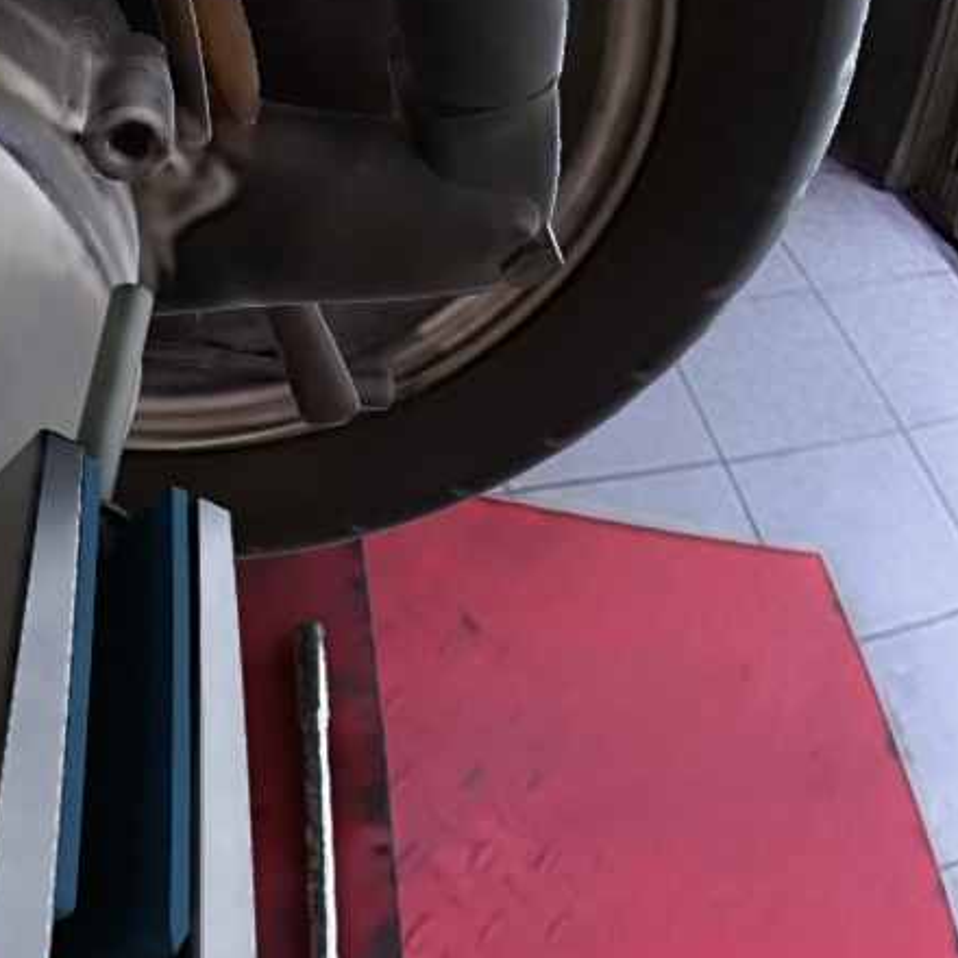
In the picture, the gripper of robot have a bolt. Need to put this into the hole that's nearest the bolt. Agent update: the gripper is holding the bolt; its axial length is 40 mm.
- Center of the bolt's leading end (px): [132, 293]
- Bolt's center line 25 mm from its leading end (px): [97, 450]
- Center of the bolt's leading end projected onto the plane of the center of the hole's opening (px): [139, 159]
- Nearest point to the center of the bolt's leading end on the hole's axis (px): [117, 278]

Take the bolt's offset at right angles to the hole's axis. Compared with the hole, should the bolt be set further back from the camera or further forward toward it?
Further forward

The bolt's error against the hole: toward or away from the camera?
Away

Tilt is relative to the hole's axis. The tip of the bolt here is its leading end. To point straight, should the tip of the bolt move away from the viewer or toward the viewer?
away

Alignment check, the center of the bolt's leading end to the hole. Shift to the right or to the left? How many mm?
Left, 2.2 mm
